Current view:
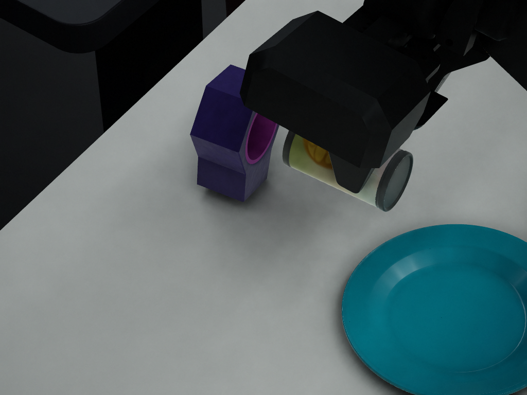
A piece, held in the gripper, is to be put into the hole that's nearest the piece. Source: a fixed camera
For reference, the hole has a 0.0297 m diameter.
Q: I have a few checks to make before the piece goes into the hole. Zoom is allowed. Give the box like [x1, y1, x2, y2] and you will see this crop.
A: [160, 0, 420, 260]
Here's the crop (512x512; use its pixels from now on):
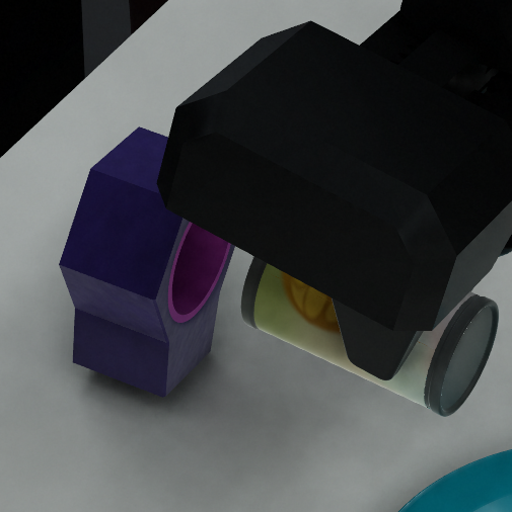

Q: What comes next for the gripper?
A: Swing the piece's rear end 3.3° up in the image, pivoting on its leading end. Shift the piece 2.7 mm down in the image and 16.8 mm away from the camera. Then push it straight in.

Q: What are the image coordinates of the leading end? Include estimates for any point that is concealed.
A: (271, 268)

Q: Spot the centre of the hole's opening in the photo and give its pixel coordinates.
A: (202, 255)

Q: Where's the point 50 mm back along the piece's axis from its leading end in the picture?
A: (466, 353)

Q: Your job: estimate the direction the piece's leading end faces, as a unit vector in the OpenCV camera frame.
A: [-0.85, -0.39, 0.35]

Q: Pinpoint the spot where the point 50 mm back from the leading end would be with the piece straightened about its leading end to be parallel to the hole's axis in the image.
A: (472, 342)

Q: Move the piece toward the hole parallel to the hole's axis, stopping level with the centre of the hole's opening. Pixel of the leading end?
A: (182, 235)

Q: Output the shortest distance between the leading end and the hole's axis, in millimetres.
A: 17.0 mm
